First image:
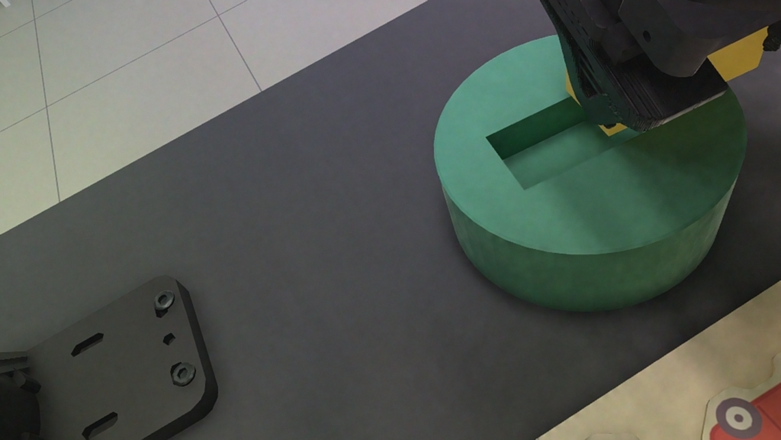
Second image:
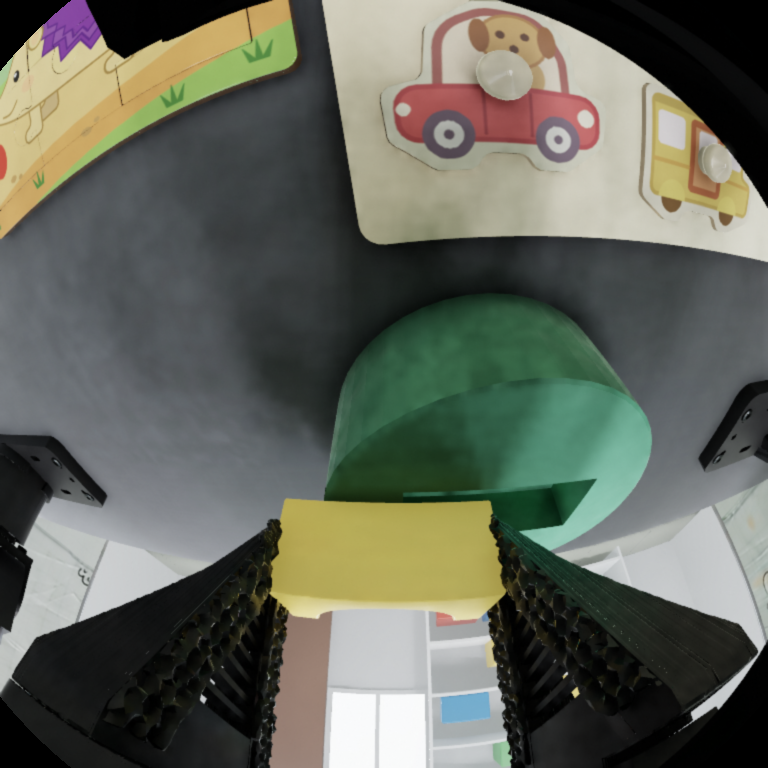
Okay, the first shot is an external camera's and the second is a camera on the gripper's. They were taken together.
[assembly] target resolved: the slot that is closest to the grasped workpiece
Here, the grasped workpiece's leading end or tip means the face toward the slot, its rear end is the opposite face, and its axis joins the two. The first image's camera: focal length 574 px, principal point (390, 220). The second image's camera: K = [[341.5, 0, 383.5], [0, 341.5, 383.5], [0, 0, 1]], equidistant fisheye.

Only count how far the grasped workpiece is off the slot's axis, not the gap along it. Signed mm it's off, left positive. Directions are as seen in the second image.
34 mm
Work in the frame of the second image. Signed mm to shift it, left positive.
-34 mm
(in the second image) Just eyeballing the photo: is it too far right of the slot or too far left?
It's too far left.
